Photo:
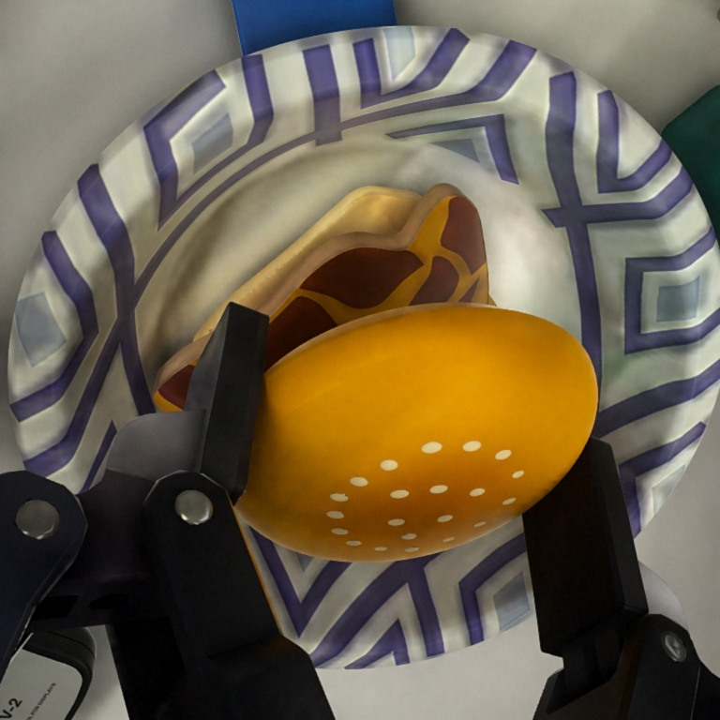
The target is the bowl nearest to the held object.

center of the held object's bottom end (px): (402, 416)
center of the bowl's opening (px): (390, 415)
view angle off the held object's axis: 56 degrees
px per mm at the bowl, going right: 4.8
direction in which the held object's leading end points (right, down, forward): [-0.19, -0.76, 0.62]
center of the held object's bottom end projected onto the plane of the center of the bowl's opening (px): (389, 381)

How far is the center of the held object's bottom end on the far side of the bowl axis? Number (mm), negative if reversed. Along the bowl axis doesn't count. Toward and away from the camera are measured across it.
-8

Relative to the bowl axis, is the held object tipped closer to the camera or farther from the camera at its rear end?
farther
